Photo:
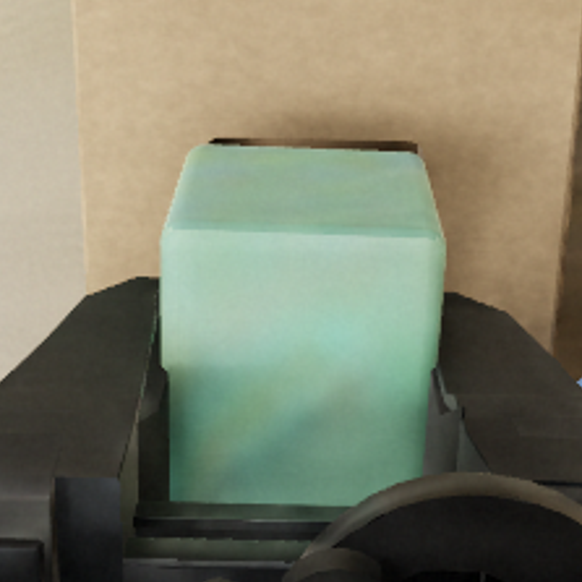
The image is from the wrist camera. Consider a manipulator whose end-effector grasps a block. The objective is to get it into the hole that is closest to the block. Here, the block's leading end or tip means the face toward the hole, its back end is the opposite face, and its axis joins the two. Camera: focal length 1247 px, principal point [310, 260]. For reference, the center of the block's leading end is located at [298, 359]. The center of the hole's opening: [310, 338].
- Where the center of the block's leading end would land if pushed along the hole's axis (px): [300, 311]
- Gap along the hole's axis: 15.4 mm
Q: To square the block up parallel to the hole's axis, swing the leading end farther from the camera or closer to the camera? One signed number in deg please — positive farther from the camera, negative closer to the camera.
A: 0
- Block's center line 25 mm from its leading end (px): [295, 458]
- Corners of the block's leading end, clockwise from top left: [186, 140], [427, 149], [396, 550], [186, 543]
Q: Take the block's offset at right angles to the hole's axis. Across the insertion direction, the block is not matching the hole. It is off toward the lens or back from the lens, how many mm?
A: Toward the lens, 4.1 mm.
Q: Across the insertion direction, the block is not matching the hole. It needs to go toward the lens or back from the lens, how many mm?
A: Back from the lens, 4.1 mm.
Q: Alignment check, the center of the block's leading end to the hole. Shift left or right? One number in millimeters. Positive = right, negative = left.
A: 1.6
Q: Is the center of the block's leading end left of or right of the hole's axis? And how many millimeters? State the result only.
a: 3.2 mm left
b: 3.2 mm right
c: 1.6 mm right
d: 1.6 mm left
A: d
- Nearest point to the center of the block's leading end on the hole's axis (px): [309, 388]
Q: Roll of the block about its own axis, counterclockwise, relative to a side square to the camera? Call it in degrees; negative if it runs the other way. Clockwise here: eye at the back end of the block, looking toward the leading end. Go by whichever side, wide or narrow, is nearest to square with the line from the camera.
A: 0
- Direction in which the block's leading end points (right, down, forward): [0.01, -0.37, 0.93]
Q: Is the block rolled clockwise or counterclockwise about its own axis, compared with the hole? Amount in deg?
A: Clockwise, 1 degree
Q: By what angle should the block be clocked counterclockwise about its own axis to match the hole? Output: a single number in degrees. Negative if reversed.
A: 1
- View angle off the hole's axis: 25 degrees
